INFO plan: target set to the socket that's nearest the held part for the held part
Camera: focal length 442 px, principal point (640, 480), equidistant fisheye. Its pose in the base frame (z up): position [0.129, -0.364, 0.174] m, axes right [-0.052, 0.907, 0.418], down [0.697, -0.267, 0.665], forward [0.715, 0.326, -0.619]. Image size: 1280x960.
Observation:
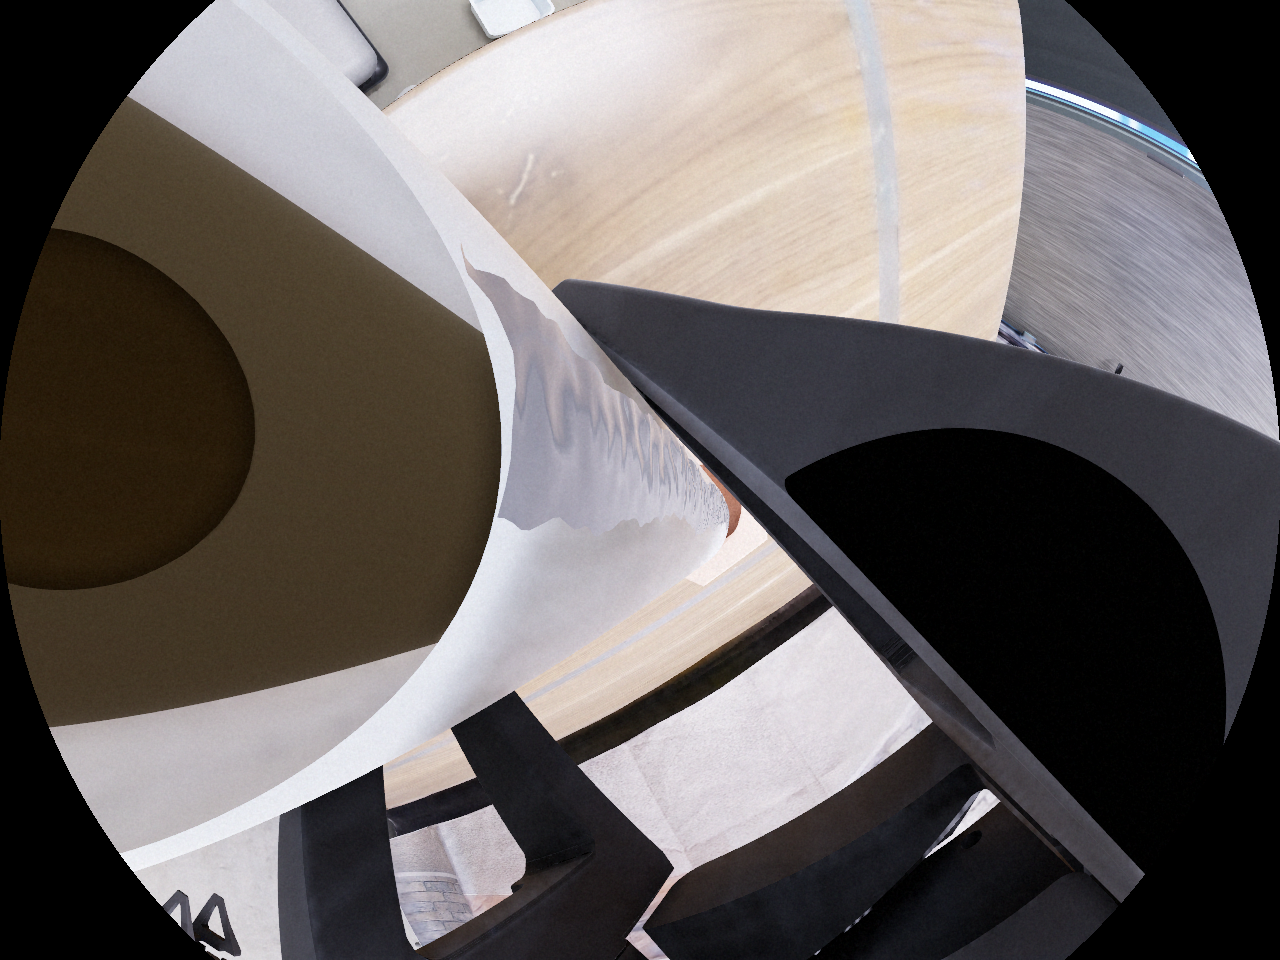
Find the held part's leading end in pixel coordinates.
(676, 520)
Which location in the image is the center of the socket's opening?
(693, 508)
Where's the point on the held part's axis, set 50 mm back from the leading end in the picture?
(651, 516)
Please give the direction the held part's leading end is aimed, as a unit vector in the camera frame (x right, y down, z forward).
[0.25, 0.11, 0.96]
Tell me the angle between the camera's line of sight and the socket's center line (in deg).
10°
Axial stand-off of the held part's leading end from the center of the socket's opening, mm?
Unclear from nearly end-on: about 16 to 40 mm. A look from the side would settle it.
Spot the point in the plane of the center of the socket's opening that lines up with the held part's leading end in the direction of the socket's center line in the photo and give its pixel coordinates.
(687, 515)
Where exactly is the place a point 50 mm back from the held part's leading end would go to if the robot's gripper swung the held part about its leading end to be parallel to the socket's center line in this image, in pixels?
(646, 532)
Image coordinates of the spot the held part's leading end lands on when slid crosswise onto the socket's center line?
(682, 512)
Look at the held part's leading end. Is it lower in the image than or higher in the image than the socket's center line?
lower
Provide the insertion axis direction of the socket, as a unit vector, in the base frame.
[0.67, 0.57, -0.47]
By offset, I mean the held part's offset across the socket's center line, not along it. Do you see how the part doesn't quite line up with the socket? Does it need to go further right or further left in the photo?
It needs to go further right.
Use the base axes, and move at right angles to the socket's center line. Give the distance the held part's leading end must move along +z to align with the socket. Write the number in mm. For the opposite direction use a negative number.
-0.7
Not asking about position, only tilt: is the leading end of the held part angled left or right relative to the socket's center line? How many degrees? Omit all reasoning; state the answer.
left, 2°
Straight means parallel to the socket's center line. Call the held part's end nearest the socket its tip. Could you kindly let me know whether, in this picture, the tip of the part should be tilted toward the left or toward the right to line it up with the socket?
The tip should be tilted toward the right.
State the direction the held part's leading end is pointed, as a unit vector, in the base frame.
[0.75, 0.51, -0.42]
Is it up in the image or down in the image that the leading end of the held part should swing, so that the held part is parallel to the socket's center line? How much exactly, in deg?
up, 6°
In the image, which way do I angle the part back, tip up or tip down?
Tip up
